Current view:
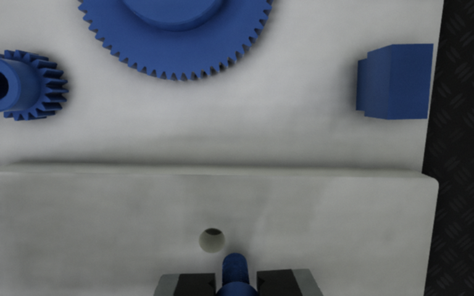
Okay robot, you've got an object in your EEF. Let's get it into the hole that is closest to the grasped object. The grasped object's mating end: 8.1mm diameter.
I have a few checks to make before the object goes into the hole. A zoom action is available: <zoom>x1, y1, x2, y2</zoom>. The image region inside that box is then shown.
<zoom>190, 196, 290, 296</zoom>
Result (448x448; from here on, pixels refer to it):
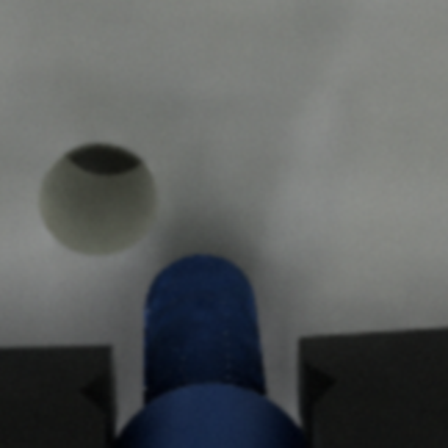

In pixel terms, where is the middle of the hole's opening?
[99, 201]

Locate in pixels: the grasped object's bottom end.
[199, 301]

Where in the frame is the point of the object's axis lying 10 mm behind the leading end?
[204, 380]

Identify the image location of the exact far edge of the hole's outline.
[97, 255]

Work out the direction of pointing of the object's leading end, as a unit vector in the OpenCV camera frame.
[-0.04, -0.16, 0.99]

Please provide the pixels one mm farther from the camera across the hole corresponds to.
12.3

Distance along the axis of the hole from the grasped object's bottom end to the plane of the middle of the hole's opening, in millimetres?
2.9 mm

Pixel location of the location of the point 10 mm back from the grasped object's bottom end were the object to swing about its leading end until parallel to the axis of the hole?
[202, 382]

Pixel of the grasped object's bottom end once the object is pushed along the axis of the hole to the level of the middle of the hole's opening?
[199, 280]

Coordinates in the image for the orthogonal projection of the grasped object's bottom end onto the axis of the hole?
[97, 219]

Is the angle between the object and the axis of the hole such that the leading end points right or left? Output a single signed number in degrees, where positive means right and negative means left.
-0.5

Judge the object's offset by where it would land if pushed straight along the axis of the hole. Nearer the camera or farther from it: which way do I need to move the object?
Nearer the camera.

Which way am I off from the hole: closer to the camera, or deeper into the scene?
Deeper into the scene.

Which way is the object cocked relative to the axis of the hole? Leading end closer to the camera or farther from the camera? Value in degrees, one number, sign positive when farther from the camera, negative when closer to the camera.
0.6

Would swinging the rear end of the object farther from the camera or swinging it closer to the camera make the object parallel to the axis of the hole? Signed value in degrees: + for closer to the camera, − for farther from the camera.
-0.6
